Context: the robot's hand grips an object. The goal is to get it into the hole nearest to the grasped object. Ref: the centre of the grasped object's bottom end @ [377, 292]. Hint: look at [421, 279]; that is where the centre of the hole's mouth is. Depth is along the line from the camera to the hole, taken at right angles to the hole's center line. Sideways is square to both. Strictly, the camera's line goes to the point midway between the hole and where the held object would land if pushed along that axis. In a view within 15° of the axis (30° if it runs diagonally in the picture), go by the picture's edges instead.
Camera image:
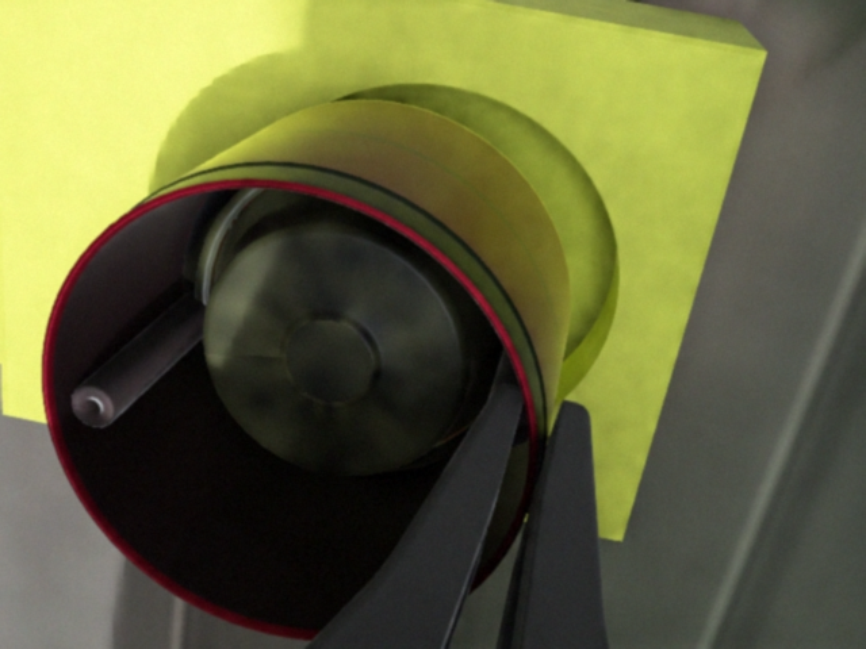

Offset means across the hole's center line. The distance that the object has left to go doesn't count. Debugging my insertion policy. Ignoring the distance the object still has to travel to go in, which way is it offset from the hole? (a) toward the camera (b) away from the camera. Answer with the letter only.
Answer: b
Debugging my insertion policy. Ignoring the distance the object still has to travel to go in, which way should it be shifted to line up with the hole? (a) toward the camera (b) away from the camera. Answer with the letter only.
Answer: a
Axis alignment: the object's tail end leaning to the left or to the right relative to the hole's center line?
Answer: left
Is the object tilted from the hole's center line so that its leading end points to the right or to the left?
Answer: right
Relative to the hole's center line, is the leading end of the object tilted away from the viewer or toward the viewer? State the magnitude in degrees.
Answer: away, 1.0°
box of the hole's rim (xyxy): [232, 84, 619, 445]
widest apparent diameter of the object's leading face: 386 px
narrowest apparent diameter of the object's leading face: 347 px
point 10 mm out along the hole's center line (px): [413, 302]
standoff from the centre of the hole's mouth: 0.0051 m
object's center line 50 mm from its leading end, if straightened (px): [307, 447]
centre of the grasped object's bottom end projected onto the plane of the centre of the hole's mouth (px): [382, 281]
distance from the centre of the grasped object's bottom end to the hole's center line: 0.0069 m
